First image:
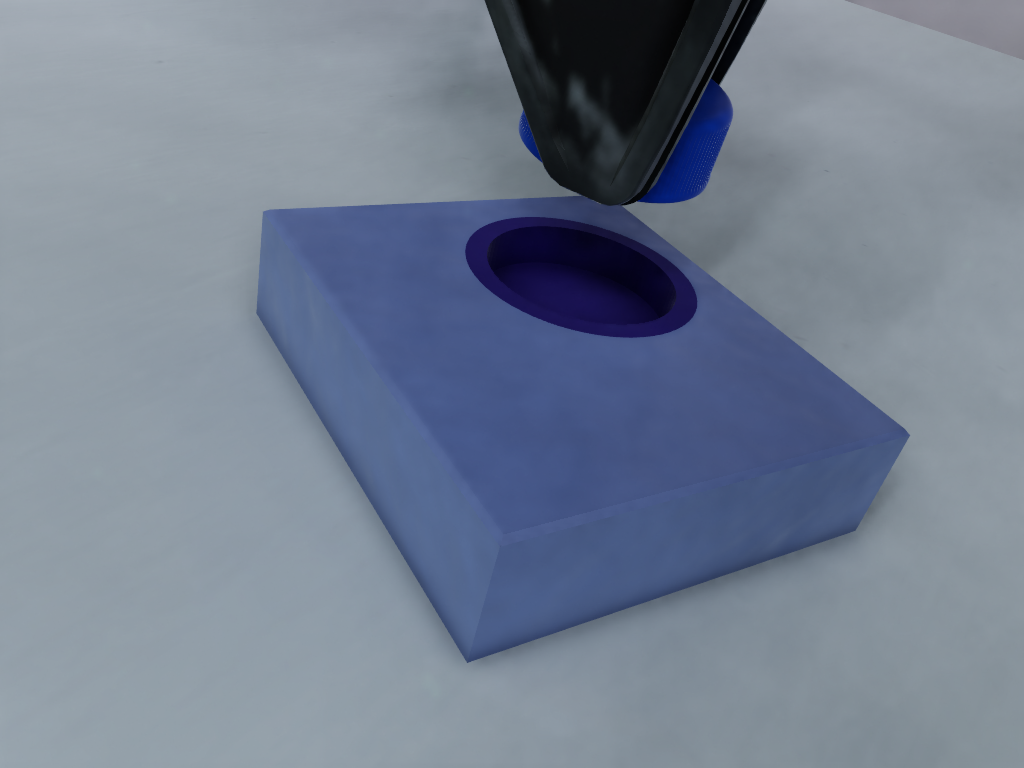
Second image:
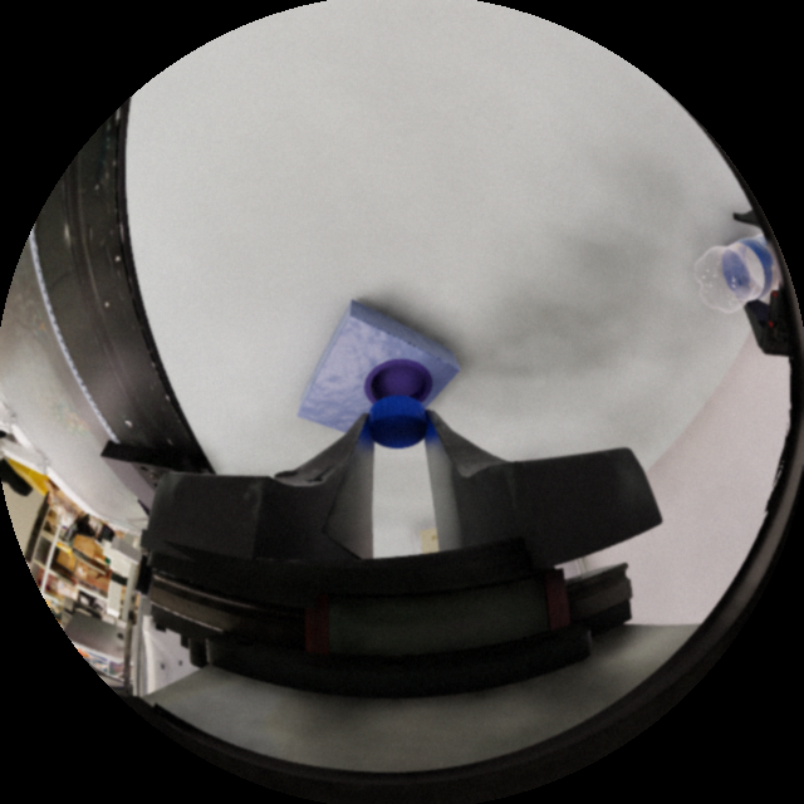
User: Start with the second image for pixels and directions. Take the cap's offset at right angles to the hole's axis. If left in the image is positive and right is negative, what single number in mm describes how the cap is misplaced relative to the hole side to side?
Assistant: +2.7 mm

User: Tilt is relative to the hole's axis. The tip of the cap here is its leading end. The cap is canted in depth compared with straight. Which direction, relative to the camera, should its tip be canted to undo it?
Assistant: Away from the camera

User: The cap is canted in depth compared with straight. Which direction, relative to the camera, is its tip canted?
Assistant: Toward the camera

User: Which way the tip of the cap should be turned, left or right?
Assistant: It should be turned to the left.
